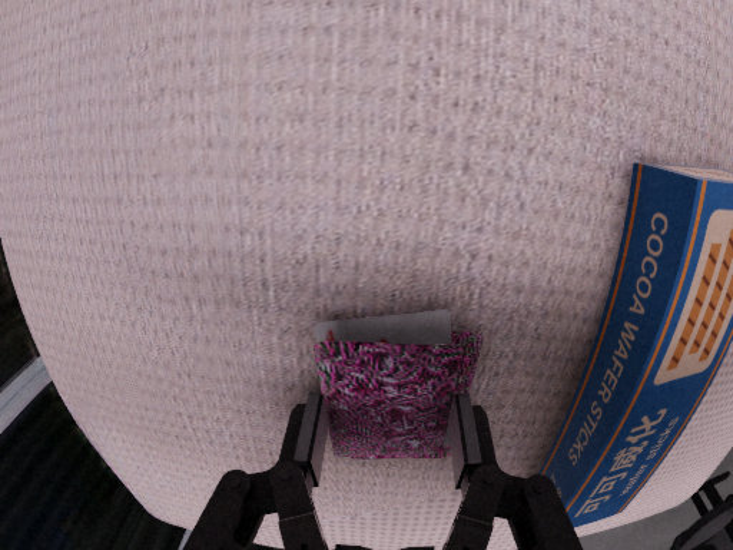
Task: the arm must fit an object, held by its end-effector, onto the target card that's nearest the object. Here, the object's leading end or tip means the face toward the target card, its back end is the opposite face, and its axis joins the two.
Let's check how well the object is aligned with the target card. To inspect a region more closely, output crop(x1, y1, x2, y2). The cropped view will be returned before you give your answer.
crop(230, 200, 540, 510)
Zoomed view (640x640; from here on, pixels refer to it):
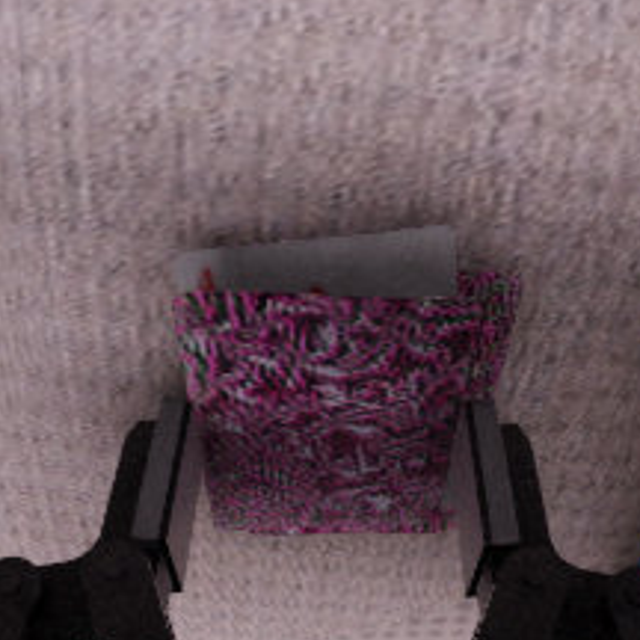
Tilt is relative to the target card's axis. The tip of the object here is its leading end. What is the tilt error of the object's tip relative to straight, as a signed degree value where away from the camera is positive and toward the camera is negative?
-10°
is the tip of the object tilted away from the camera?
no
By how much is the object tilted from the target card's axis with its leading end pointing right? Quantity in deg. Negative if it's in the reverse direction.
-1
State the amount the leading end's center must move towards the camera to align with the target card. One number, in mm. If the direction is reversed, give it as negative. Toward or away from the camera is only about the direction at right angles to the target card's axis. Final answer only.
-0.2
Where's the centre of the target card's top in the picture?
(332, 403)
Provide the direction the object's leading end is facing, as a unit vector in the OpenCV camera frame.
[0.02, -0.56, 0.83]
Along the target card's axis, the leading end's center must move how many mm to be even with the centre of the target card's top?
8.8 mm
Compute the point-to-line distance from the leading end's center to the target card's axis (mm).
0.8 mm
